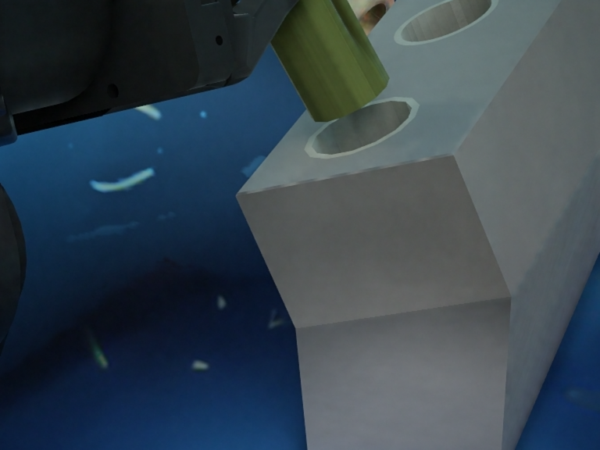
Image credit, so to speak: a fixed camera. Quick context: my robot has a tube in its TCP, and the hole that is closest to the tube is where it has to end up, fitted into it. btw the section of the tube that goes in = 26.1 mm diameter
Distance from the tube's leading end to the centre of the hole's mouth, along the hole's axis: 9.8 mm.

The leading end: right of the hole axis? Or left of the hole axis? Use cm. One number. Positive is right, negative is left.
0.0

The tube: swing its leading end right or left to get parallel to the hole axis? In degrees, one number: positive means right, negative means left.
-6

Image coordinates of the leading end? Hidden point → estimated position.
[350, 97]

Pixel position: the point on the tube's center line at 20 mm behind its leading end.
[318, 40]

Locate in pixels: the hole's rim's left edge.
[312, 148]

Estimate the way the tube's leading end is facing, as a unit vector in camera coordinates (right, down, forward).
[0.47, 0.81, 0.35]

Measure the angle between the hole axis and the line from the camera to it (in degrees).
70

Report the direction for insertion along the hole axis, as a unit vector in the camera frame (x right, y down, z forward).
[0.38, 0.85, 0.37]

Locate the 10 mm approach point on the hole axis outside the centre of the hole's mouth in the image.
[349, 97]

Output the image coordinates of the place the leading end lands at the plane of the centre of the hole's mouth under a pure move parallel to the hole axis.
[362, 126]

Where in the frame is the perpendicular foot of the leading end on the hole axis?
[349, 98]
